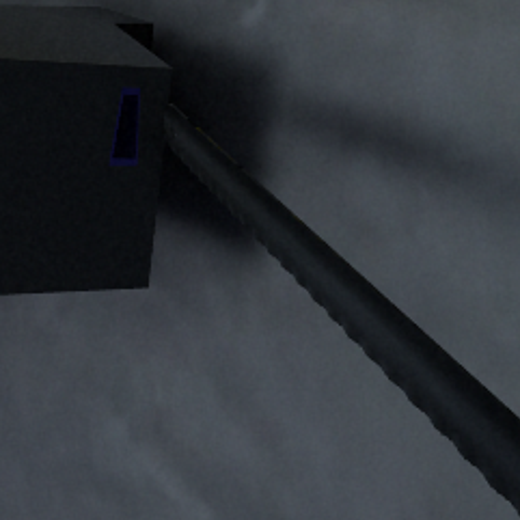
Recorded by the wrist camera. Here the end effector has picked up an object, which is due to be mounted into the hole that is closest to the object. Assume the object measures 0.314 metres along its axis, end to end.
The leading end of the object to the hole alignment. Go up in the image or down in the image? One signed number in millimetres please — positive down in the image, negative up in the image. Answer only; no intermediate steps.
1.2
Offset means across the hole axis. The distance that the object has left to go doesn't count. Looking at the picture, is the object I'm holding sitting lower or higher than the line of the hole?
higher
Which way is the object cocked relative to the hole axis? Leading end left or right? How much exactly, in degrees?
right, 0.2°
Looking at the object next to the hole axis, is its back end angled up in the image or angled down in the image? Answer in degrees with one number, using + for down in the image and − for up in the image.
0.6
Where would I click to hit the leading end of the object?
(165, 121)
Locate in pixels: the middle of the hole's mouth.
(129, 126)
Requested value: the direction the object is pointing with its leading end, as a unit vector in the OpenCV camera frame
[-0.46, -0.25, 0.85]
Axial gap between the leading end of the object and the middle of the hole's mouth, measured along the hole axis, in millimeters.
3.3 mm
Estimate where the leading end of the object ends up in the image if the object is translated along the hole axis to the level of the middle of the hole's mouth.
(161, 117)
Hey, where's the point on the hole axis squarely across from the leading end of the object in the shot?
(133, 130)
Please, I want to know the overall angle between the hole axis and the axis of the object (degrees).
0.6°
